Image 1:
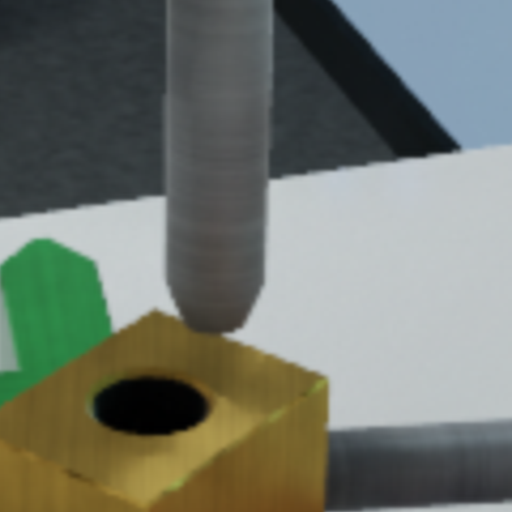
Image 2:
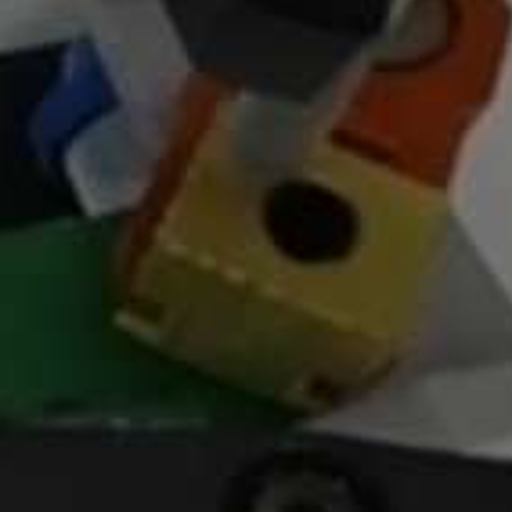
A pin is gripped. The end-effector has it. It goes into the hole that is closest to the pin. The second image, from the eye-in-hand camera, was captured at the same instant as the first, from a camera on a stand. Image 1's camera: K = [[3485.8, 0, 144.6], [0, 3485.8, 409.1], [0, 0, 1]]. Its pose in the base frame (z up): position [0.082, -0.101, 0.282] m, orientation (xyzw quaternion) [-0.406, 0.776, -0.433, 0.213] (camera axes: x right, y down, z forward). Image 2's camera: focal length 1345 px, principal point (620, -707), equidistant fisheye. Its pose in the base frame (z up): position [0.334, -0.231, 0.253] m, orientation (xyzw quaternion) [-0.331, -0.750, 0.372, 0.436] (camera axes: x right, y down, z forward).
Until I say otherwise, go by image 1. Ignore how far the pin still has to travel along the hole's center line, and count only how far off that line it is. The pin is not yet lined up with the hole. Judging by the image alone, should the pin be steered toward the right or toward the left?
Toward the left

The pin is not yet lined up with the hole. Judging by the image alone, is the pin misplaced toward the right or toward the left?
Toward the right

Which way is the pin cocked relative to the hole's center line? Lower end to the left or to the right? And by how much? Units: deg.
right, 0.8°

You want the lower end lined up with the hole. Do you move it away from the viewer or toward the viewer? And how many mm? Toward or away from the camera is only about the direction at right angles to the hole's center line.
toward, 5 mm

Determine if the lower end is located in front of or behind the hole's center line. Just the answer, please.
behind
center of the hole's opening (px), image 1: (149, 402)
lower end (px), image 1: (213, 321)
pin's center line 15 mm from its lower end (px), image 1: (217, 152)
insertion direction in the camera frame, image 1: [-0.02, 0.85, 0.53]
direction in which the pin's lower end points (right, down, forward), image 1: [-0.01, 0.86, 0.52]
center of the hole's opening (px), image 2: (310, 220)
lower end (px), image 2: (259, 160)
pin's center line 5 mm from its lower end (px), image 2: (271, 138)
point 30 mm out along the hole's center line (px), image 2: (410, 69)
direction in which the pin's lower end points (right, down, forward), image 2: [-0.40, 0.84, 0.36]
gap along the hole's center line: 5 mm
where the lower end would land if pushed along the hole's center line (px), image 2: (247, 181)
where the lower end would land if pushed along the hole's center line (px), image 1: (212, 372)
